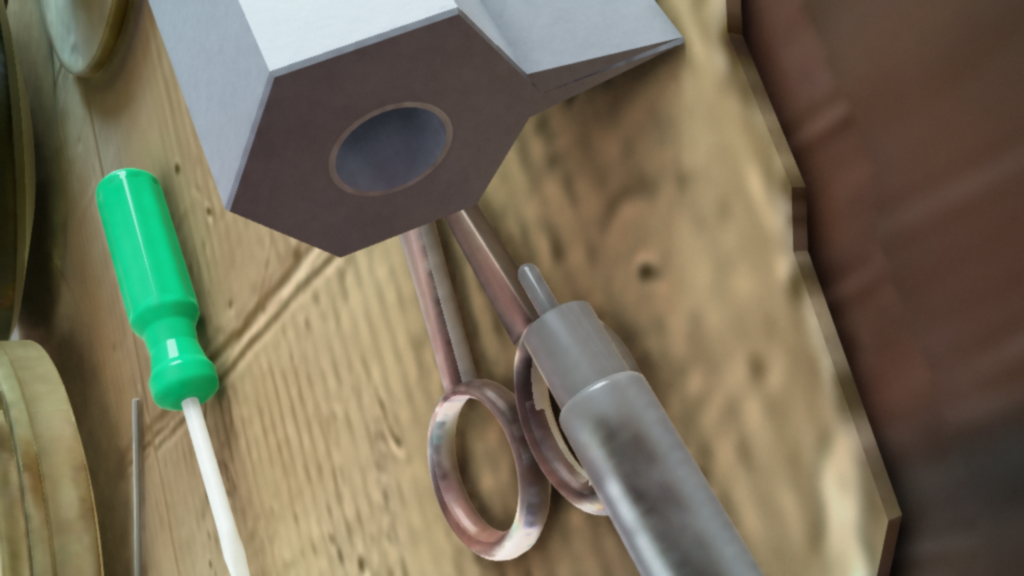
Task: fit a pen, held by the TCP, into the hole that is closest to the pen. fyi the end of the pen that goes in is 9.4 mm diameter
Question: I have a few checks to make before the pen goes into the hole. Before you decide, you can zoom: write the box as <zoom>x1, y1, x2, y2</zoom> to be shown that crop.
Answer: <zoom>210, 0, 750, 540</zoom>
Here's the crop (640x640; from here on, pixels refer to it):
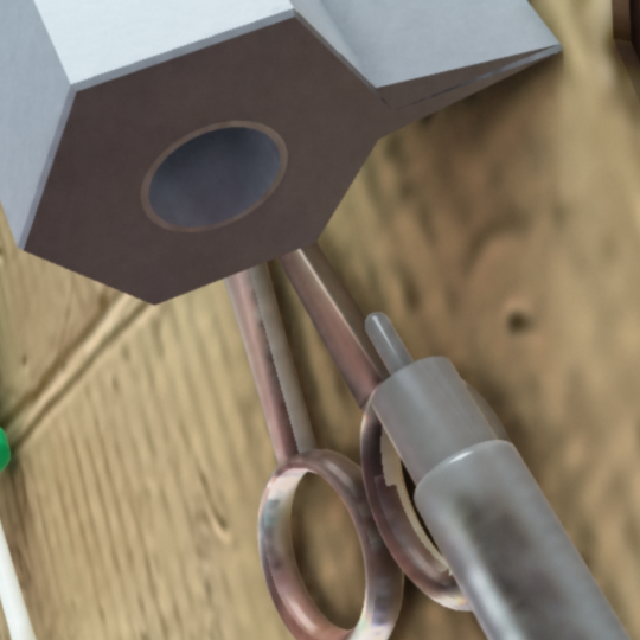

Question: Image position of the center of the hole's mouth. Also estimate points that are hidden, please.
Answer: (215, 179)

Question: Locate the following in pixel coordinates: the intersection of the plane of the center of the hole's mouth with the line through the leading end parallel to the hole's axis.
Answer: (288, 163)

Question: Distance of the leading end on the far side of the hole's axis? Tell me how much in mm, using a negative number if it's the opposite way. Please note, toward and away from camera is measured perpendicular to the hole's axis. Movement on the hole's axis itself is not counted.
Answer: +3

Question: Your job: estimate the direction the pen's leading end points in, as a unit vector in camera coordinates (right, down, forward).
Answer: [-0.43, -0.78, 0.45]

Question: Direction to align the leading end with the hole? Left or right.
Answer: Left

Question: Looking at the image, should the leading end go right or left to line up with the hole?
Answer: Left

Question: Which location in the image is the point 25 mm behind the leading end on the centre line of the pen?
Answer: (512, 561)

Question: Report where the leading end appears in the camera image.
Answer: (371, 314)

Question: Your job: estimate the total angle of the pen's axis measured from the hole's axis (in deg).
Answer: 1 degree
